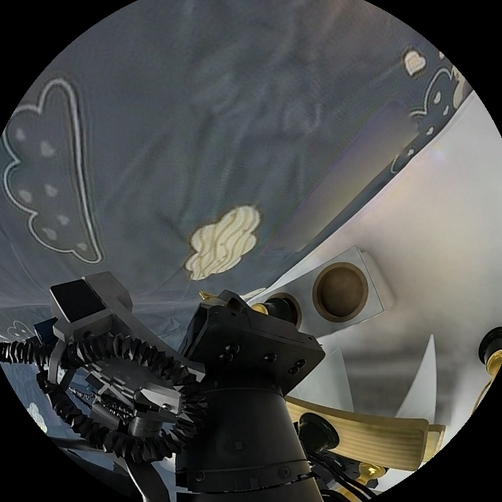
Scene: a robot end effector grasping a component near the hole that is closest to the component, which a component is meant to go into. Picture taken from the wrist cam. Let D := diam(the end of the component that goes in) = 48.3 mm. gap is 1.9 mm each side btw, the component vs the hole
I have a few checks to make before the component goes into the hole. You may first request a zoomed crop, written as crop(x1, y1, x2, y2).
crop(230, 270, 330, 370)
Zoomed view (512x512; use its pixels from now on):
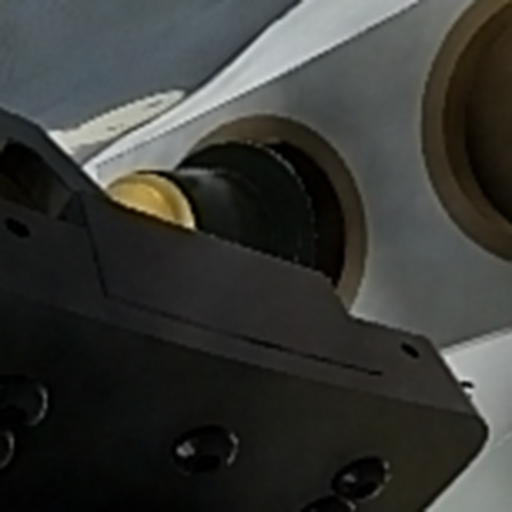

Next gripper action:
Move the component 4 mm closer to the camera. Then guide it straight in.
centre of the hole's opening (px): (251, 244)
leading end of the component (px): (228, 240)
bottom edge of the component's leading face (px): (223, 340)
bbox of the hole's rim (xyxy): [167, 137, 345, 353]
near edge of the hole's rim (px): (346, 247)
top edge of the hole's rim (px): (257, 136)
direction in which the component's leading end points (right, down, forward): [0.68, 0.27, 0.68]
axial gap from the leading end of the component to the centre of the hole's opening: 3 mm
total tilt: 2 deg
